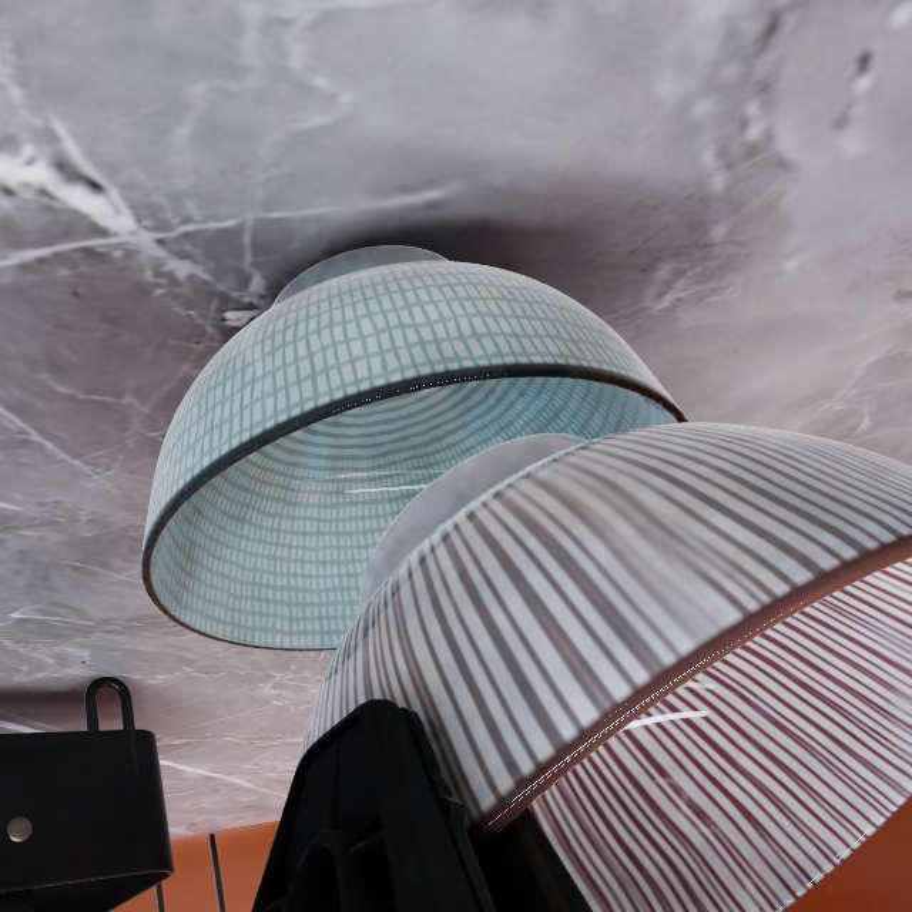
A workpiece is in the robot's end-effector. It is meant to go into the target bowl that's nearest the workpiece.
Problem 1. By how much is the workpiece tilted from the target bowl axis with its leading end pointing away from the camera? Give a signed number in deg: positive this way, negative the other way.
12
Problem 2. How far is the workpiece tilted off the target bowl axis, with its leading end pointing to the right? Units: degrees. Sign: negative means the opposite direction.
-16
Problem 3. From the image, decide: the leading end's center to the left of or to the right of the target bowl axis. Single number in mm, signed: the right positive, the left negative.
10.6
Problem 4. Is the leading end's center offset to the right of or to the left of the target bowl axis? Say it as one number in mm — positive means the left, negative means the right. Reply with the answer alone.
-10.6
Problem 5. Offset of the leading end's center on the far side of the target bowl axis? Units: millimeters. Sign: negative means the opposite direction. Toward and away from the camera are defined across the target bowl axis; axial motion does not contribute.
-31.6
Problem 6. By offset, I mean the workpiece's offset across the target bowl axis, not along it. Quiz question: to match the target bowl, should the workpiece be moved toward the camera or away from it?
Away from it
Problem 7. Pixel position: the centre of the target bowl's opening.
(428,537)
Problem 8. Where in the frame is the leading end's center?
(491,546)
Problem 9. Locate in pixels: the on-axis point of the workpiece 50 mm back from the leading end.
(672,792)
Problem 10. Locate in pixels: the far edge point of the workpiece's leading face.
(516,617)
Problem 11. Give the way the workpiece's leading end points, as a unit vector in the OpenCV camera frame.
[-0.48, -0.62, 0.62]
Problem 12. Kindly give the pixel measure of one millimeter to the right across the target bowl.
4.9
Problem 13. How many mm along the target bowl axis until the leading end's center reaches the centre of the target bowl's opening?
19.3 mm
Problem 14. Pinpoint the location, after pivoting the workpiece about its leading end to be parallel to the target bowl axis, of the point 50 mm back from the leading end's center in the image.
(584,851)
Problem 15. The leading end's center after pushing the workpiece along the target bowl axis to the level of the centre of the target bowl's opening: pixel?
(461,450)
